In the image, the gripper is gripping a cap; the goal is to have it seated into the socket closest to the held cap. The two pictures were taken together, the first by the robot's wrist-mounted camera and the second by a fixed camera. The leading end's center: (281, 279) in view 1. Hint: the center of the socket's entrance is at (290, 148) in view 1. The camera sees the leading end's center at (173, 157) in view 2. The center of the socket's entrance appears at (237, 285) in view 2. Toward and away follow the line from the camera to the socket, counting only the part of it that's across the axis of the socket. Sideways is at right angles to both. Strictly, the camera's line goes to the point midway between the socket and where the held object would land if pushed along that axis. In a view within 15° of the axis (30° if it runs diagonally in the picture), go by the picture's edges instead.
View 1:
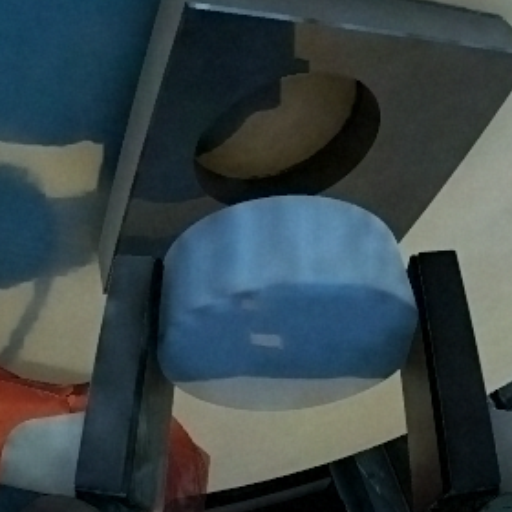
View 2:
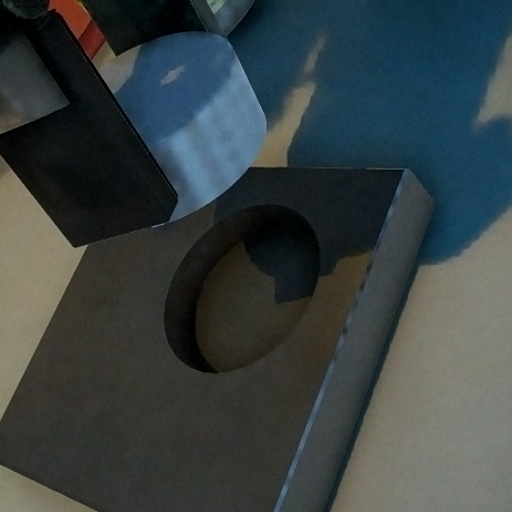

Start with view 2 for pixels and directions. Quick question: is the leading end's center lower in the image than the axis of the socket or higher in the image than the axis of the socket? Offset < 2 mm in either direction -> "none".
higher
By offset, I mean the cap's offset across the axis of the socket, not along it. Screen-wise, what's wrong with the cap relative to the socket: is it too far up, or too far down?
It's too far up on the screen.
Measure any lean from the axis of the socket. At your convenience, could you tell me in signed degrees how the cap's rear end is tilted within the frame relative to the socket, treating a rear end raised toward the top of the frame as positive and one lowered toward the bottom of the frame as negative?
+15°
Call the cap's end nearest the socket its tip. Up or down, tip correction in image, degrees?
Up 15°
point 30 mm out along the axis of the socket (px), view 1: (344, 269)
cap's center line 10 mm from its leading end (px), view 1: (288, 329)
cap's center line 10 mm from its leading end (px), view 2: (149, 117)
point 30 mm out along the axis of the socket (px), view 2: (149, 213)
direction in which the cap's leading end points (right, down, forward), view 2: [0.40, 0.67, 0.63]
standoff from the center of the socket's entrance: 3.05 cm
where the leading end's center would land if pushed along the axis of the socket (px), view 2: (258, 235)
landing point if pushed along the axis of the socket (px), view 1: (234, 147)
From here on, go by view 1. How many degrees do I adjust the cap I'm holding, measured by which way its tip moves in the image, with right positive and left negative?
-9°
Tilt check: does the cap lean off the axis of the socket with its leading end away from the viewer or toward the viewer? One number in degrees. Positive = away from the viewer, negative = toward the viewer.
+12
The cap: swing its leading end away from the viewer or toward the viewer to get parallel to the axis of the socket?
toward
